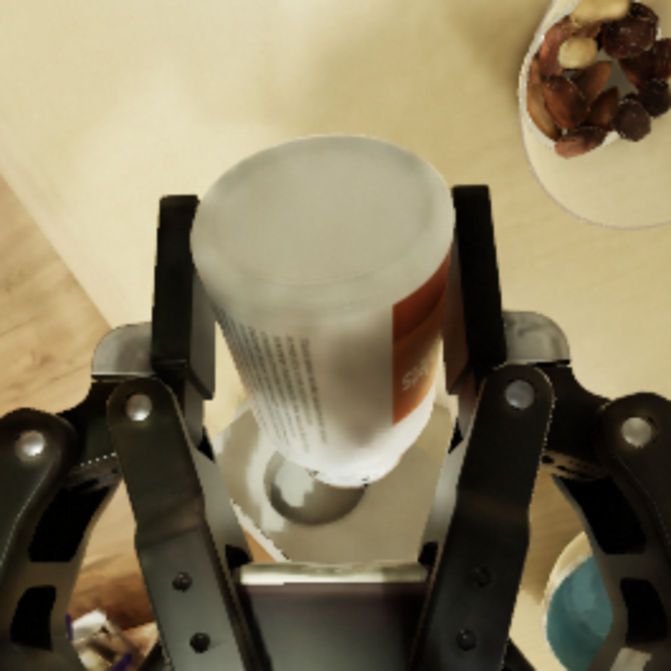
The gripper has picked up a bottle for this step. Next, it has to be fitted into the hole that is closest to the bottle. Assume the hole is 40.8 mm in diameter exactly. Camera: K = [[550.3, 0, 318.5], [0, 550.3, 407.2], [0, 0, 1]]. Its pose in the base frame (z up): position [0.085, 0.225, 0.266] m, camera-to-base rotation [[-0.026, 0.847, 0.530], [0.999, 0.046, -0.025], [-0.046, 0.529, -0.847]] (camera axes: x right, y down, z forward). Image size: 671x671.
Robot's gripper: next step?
Move the bottle 0.0141 m left and 0.0100 m to the far side. Then slide it straight in.

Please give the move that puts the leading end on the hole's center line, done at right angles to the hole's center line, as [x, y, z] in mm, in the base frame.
[-1.0, -15.8, -6.9]

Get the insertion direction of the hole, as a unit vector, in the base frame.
[0.91, 0.12, -0.40]

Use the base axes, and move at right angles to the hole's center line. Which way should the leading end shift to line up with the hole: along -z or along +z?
-z

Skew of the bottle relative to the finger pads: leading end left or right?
right

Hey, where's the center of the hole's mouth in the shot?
(315, 476)

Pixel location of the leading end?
(348, 437)

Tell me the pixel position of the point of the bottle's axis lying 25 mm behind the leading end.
(342, 392)

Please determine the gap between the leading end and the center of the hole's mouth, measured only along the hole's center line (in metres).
0.0399 m

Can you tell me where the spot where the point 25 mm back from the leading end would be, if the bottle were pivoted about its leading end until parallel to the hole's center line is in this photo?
(342, 391)

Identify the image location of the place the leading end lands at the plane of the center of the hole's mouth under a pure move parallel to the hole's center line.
(356, 492)
